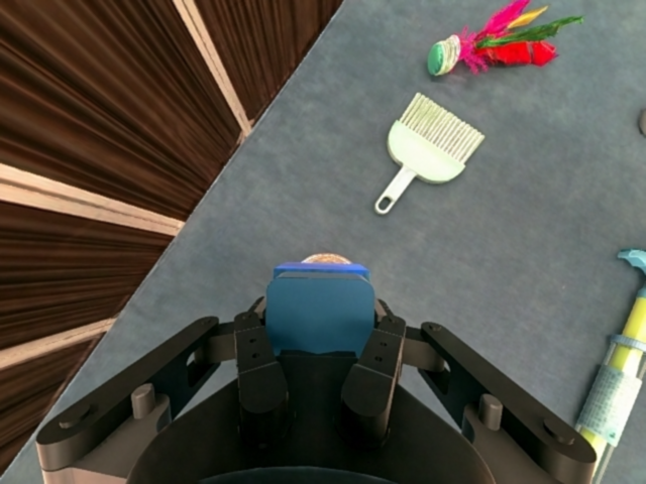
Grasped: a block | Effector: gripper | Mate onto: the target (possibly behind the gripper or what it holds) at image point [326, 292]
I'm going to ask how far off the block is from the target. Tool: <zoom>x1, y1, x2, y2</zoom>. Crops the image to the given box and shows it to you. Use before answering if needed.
<zoom>220, 210, 370, 360</zoom>
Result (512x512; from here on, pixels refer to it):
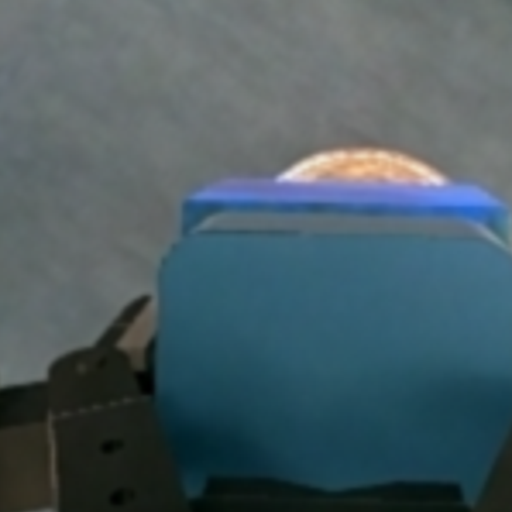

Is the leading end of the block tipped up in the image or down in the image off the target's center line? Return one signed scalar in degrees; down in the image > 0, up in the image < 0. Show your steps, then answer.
Leading end at [346, 309]
50 mm back along its center line: [339, 398]
If it were straight, that would be at [341, 361]
The difference has a component of 38.2 px down in the image
At about 6.15 px/mm, that's 38.2 / 6.15 = 6.2 mm
Its rear end leans asin(6.2 / 50) = 7° that way, so its leading end points up in the image
Final answer: -7

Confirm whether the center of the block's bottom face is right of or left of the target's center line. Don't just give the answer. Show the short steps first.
Leading end at [346, 309], target at [361, 282]
Gap along the axis ≈ 41.6 mm
Pushed straight on, it lands at [348, 285]
Its miss has a component of 12.8 px left
Scale that way ≈ 3.27 px/mm
Offset = 12.8 / 3.27 = 3.9 mm
Final answer: left

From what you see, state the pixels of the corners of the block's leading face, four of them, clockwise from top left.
[222, 178], [477, 185], [471, 441], [216, 433]

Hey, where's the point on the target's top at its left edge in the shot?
[225, 282]

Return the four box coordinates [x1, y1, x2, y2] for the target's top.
[227, 146, 497, 423]

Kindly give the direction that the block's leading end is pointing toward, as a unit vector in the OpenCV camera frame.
[0.02, 0.00, 1.00]

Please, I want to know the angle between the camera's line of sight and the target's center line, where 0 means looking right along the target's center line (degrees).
7°

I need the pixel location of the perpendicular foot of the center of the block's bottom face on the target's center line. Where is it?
[362, 305]
